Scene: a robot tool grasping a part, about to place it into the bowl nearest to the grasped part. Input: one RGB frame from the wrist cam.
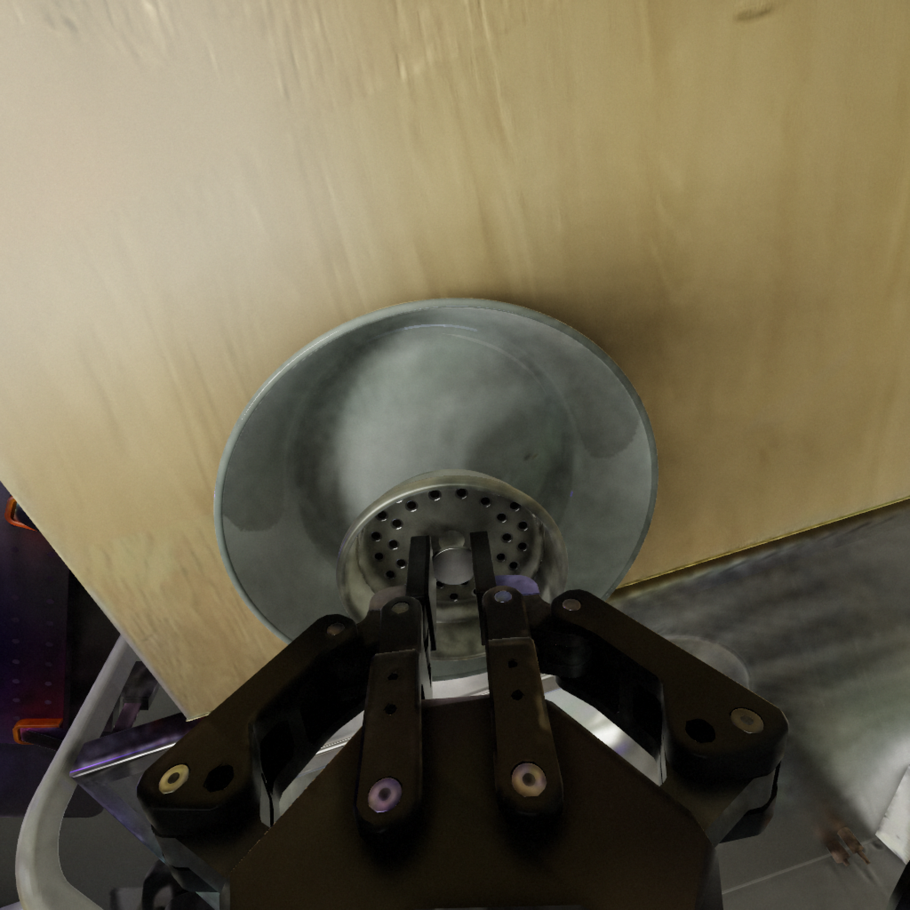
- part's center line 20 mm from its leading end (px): (452, 574)
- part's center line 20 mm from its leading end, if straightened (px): (459, 573)
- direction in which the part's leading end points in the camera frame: [-0.05, -0.46, 0.88]
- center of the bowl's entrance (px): (452, 527)
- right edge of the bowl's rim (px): (655, 467)
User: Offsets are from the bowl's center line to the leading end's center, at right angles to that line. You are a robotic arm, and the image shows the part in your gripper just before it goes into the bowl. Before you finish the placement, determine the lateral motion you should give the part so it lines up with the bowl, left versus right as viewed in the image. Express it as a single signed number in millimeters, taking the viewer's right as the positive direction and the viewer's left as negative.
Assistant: +2.2 mm
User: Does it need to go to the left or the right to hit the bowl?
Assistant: right
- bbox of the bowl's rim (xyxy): [221, 306, 653, 679]
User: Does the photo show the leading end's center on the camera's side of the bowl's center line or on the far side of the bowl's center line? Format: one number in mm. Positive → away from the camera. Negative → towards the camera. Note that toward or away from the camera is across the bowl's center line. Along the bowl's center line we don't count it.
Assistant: 0.8
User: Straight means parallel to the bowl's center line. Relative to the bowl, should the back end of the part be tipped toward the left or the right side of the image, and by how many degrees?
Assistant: Toward the right side, 7 degrees
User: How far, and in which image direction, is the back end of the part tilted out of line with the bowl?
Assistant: 7° to the left
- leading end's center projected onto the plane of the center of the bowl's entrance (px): (447, 530)
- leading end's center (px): (450, 539)
